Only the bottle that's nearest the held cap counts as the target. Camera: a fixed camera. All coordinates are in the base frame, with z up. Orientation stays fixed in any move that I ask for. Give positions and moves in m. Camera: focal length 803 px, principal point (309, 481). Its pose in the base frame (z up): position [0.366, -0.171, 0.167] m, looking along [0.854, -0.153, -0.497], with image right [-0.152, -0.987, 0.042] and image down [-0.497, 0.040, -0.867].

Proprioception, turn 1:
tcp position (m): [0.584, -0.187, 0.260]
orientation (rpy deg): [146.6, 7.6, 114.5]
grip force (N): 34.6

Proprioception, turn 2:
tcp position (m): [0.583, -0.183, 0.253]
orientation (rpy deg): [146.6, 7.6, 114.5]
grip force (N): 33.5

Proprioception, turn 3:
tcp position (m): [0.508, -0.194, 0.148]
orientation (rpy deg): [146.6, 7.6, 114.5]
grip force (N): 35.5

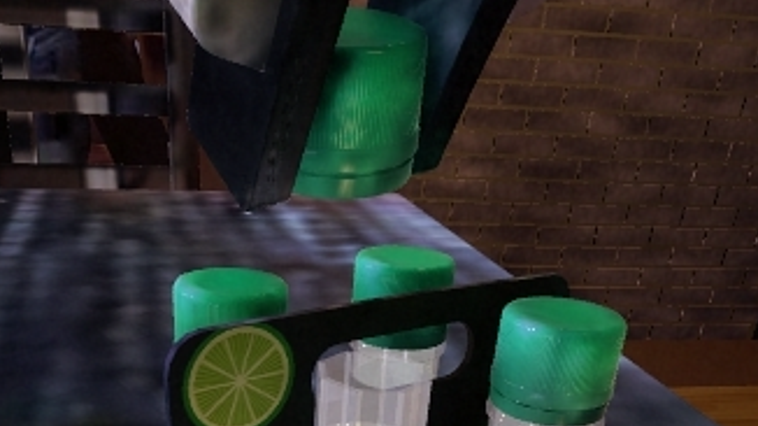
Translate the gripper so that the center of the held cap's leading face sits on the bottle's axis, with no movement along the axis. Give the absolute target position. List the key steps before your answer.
Now at [0.508, -0.194, 0.148]
Move by [-0.005, -0.008, 0.000]
x: 0.508 - 0.005 = 0.503
y: -0.194 - 0.008 = -0.202
z: 0.148 + 0.000 = 0.148
Answer: [0.503, -0.202, 0.148]
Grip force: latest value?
35.5 N
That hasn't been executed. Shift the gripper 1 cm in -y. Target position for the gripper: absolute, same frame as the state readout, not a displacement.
[0.508, -0.204, 0.148]
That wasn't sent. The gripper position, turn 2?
[0.583, -0.183, 0.253]
